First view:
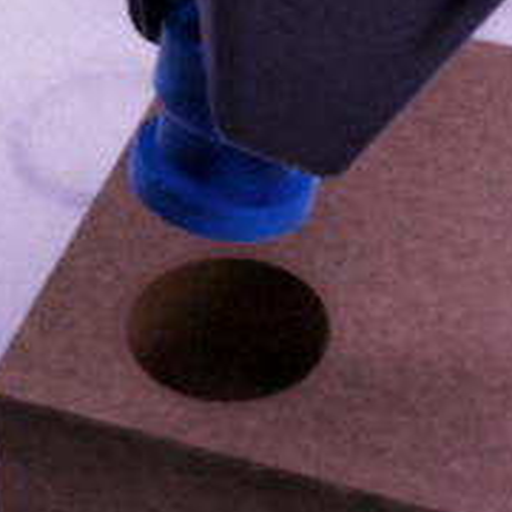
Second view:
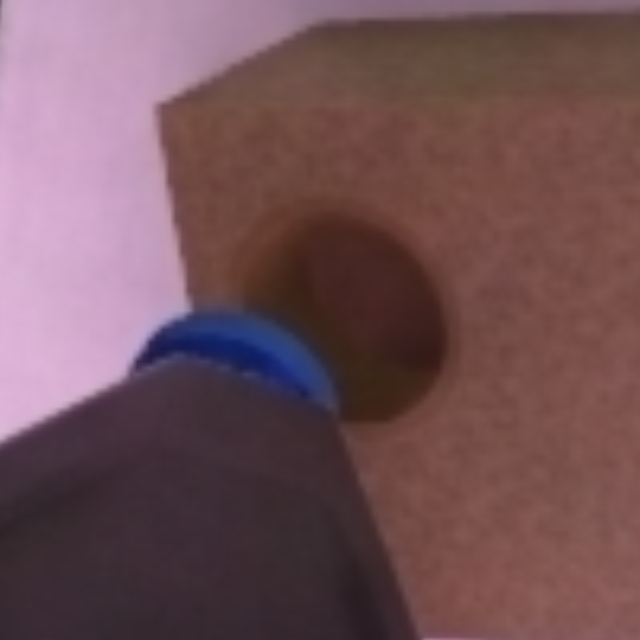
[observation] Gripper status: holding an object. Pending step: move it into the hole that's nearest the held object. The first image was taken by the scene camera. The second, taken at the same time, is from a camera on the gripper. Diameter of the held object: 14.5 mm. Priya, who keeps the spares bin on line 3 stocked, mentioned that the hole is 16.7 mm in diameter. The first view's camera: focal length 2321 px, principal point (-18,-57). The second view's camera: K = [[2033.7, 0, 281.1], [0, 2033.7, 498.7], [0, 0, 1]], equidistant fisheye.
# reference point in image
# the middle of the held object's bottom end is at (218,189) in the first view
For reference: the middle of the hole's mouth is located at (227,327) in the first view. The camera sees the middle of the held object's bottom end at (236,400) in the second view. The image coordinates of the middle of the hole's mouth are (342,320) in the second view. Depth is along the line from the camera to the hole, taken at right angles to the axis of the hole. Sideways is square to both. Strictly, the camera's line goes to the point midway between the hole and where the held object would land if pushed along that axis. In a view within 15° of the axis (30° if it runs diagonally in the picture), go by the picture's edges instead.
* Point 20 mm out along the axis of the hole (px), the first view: (219,141)
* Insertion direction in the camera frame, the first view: [0.09, 0.82, 0.57]
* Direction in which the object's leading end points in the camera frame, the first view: [-0.12, 0.87, 0.49]
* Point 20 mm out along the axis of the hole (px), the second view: (210,427)
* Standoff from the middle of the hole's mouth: 15.5 mm
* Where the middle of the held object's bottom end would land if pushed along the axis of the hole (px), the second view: (335,319)
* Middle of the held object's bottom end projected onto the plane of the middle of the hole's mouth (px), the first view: (224,331)

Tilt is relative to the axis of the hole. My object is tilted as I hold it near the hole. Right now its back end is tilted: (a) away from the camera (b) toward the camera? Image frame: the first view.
a

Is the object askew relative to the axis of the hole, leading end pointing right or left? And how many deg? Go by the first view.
Left, 12°

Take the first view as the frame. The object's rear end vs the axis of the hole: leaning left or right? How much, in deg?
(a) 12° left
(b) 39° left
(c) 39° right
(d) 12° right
d
